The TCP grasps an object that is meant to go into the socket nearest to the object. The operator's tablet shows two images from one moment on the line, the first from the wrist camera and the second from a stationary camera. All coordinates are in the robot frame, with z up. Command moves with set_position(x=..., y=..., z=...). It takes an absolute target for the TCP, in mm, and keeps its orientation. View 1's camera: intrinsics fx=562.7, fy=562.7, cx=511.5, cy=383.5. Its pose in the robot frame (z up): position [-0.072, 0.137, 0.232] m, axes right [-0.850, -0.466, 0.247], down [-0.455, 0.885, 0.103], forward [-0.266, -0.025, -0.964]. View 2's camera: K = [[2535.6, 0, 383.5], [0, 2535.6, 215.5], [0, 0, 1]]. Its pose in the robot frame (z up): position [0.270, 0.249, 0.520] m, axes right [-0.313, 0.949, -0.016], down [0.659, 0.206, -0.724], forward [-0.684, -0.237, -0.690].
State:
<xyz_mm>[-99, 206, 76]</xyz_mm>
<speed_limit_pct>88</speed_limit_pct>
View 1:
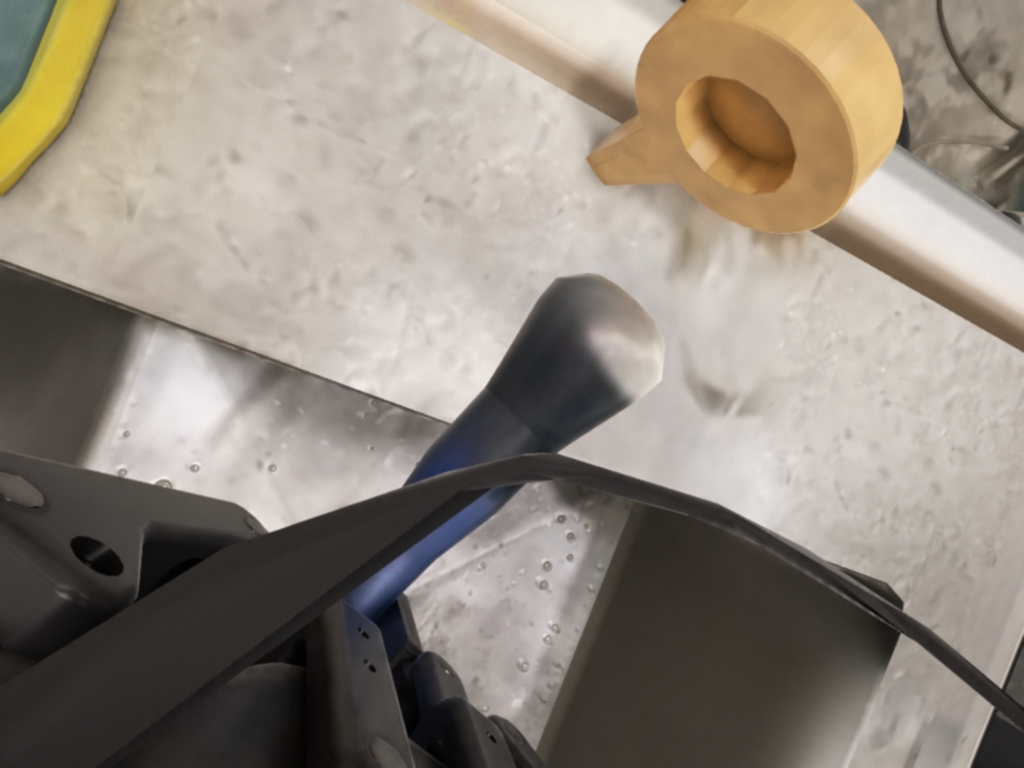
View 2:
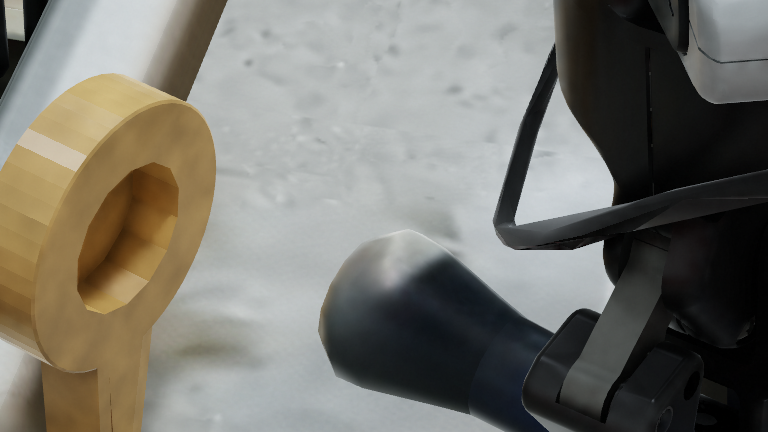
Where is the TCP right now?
[-99, 206, 76]
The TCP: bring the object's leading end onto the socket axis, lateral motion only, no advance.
set_position(x=-90, y=204, z=68)
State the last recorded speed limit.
88%
